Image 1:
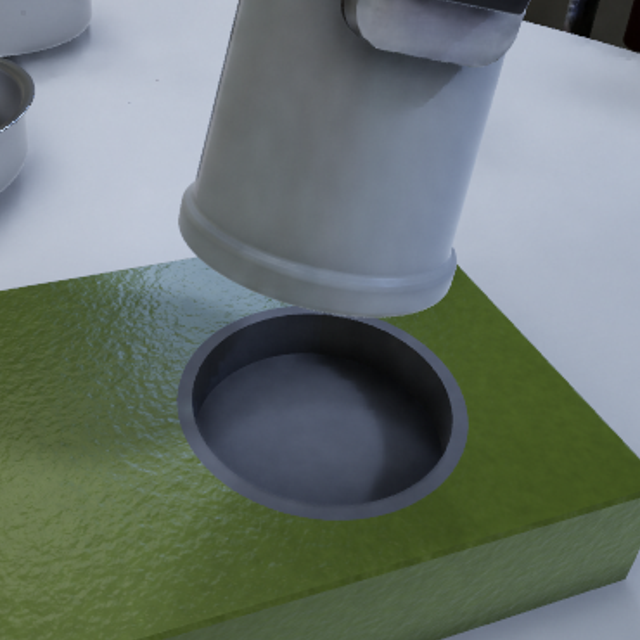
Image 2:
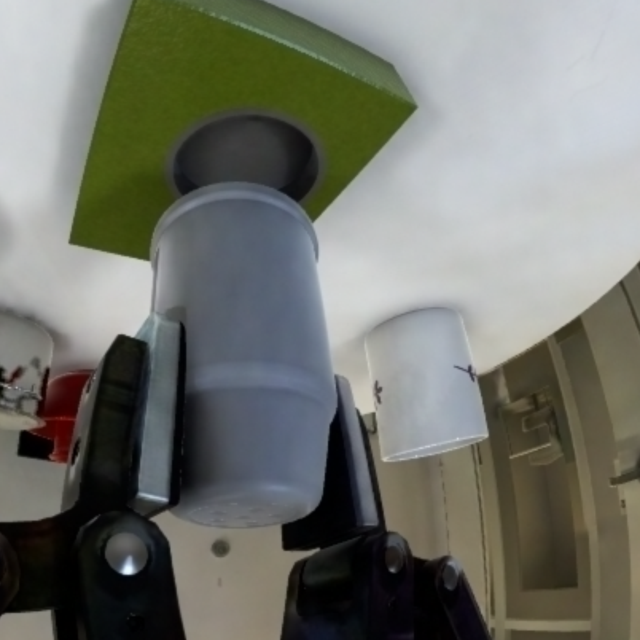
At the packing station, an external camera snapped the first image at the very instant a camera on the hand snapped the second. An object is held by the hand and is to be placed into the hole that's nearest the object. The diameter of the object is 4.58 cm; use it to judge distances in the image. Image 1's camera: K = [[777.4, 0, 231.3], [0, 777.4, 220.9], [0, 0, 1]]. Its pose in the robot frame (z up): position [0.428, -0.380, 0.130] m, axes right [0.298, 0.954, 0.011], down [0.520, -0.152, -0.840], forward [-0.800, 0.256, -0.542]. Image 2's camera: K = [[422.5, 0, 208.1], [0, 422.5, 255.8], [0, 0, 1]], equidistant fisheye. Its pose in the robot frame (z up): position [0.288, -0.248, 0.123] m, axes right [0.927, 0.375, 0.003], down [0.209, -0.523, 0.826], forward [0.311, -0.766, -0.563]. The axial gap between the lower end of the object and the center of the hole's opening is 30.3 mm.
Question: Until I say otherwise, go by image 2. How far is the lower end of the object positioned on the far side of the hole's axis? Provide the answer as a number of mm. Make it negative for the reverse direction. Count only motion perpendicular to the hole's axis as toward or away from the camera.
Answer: -1

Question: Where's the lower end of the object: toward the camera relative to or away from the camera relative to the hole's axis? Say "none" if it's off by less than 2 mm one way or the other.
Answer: none

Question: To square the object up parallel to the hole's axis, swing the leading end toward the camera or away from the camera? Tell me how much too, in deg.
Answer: Toward, 14°

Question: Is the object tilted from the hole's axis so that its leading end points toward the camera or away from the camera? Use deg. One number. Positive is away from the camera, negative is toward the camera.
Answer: 14

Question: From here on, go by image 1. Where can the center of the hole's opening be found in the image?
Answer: [320, 396]

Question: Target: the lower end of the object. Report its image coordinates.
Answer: [312, 248]

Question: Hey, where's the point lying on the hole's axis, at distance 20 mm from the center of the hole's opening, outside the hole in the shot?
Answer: [329, 311]

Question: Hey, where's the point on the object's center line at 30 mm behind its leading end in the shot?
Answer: [357, 73]

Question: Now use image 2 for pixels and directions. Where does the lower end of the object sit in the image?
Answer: [234, 250]

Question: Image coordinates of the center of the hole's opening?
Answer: [246, 173]

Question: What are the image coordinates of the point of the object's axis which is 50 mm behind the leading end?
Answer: [240, 415]

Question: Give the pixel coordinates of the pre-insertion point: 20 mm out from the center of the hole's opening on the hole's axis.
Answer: [250, 221]

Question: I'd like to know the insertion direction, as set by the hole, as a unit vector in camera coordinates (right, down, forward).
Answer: [0.00, -0.83, 0.56]

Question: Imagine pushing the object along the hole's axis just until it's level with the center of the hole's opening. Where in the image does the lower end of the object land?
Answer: [230, 173]

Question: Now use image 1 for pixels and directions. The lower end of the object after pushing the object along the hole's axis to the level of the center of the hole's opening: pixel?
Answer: [301, 380]
